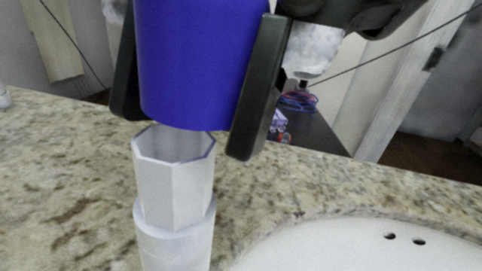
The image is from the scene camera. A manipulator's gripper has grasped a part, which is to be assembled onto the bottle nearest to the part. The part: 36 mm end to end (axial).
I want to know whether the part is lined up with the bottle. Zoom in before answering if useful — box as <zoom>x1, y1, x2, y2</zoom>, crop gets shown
<zoom>90, 0, 320, 230</zoom>
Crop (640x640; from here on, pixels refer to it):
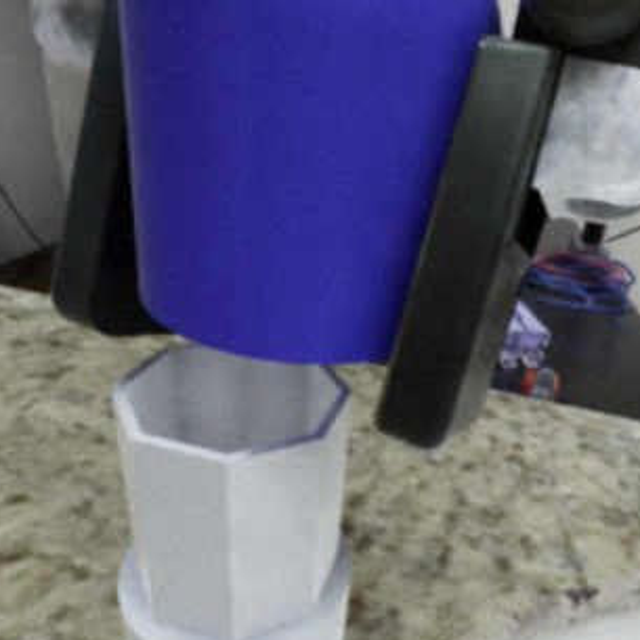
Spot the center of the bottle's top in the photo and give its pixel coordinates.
(236, 388)
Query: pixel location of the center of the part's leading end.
(303, 291)
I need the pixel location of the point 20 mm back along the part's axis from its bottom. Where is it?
(314, 114)
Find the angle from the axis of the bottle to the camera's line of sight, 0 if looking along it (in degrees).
58 degrees
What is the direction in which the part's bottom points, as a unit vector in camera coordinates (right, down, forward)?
[-0.15, 0.86, 0.49]
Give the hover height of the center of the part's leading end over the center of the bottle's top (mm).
14.8 mm
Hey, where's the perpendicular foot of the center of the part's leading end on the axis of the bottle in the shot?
(235, 284)
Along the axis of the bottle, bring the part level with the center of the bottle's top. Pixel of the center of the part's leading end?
(298, 392)
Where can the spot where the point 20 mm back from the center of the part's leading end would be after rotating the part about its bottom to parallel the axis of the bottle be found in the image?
(312, 114)
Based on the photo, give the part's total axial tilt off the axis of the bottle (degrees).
1 degree
